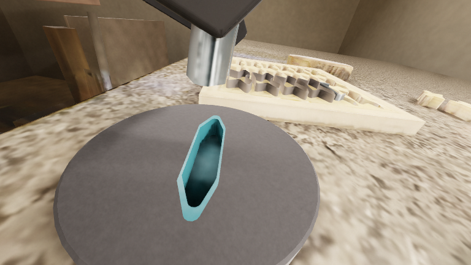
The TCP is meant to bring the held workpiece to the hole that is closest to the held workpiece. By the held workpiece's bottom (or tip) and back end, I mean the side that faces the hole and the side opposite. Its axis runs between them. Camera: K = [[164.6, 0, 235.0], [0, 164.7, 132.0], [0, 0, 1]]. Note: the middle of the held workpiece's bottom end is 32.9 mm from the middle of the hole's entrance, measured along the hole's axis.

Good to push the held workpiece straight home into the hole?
No. Tilt the held workpiece's back end 6 degrees left and 9 degrees closer to the camera, pivoting on its bottom. Shift the held workpiece 1.0 mm left and 8.4 mm closer to the camera. Then guide it straight in.
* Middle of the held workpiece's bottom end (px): x=212, y=75
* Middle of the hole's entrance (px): x=206, y=148
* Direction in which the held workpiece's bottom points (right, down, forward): [-0.22, 0.89, 0.39]
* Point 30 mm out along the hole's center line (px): x=209, y=88
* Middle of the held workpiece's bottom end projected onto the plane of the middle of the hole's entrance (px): x=209, y=138
